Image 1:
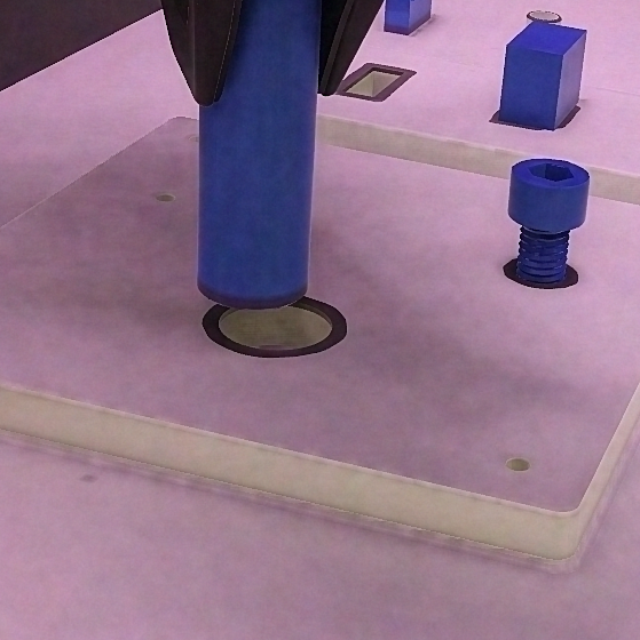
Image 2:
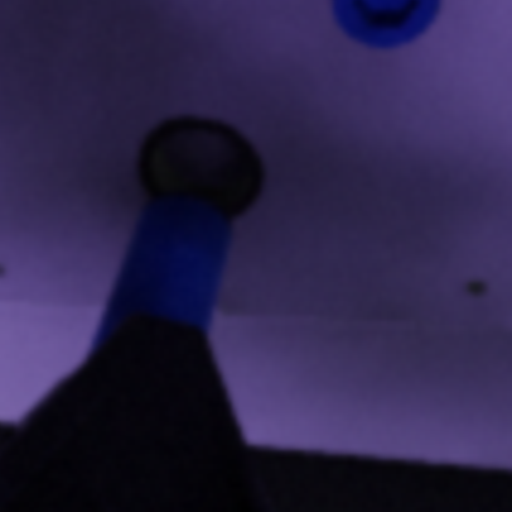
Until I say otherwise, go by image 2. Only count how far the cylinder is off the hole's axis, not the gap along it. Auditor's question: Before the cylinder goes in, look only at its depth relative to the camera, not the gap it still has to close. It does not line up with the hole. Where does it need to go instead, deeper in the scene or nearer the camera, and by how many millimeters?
Nearer the camera, 5.7 mm
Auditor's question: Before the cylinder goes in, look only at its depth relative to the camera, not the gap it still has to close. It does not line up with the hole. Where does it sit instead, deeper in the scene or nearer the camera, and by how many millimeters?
Deeper in the scene, 5.7 mm
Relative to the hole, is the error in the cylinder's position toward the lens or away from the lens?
Away from the lens
